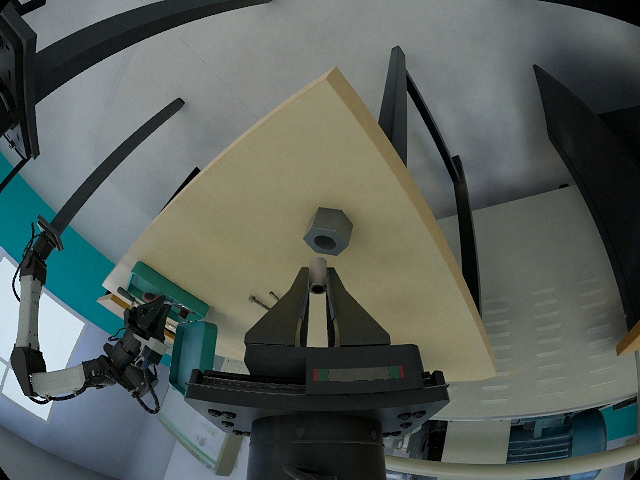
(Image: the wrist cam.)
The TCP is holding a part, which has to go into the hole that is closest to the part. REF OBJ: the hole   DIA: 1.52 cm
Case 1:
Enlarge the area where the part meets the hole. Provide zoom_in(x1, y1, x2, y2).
zoom_in(280, 220, 380, 320)
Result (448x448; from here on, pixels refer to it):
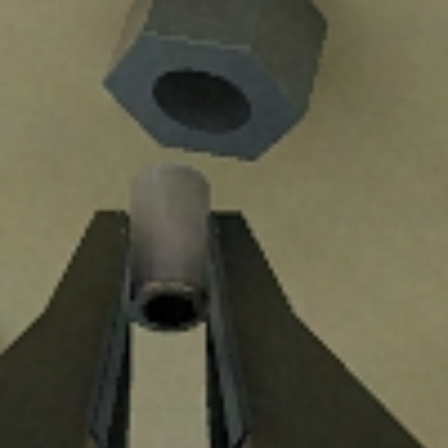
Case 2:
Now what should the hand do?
Tilt the part's tail end 13 deg to the left and 12 deg away from the viewer, pivoting on its leading end. Shift the part 5.7 mm toward the viewer. Then slide it straight in.
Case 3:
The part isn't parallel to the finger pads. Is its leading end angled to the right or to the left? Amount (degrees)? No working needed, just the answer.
0 deg
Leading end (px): (169, 187)
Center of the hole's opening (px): (201, 102)
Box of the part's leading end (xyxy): [128, 159, 210, 213]
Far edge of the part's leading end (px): (163, 213)
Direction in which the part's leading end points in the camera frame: [0.00, -0.69, 0.72]
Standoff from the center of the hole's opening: 12.5 mm
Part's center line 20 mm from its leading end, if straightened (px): (132, 303)
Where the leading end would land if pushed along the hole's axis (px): (190, 121)
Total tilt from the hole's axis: 17 deg
